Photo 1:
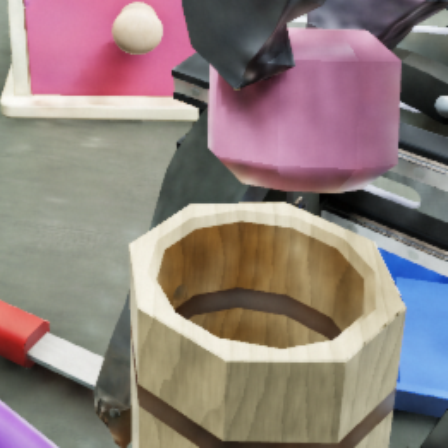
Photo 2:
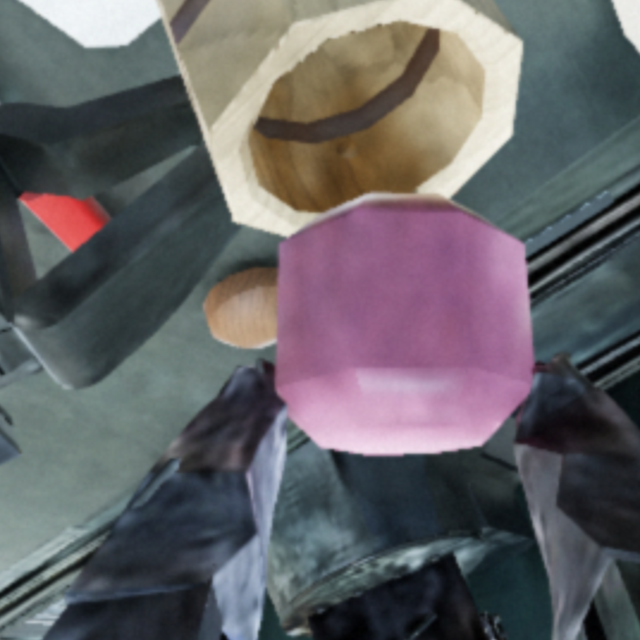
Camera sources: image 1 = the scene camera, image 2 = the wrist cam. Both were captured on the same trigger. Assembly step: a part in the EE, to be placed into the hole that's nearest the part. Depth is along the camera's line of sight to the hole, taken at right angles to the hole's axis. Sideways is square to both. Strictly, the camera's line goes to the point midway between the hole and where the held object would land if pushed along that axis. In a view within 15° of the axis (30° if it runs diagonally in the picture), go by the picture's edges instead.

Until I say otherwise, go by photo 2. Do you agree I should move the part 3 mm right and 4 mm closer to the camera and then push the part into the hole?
No. That move goes the wrong way. Swing the part's back end 22° right and 8° closer to the camera, pivoting on its leading end. Move the part 3 mm right and 4 mm farther from the camera. Then guide it straight in.
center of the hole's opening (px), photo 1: [259, 274]
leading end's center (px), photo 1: [297, 182]
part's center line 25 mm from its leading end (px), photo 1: [302, 28]
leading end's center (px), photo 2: [398, 227]
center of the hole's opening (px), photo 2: [375, 133]
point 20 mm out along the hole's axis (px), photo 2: [431, 246]
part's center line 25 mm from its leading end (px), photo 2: [404, 440]
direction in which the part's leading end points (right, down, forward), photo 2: [-0.02, -0.93, 0.36]
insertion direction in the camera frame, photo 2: [-0.35, -0.77, 0.53]
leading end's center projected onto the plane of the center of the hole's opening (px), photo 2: [347, 122]
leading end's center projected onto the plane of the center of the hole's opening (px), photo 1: [291, 273]
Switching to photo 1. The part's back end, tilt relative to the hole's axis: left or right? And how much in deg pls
left, 1°
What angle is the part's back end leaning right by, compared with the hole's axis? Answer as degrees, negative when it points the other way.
-1
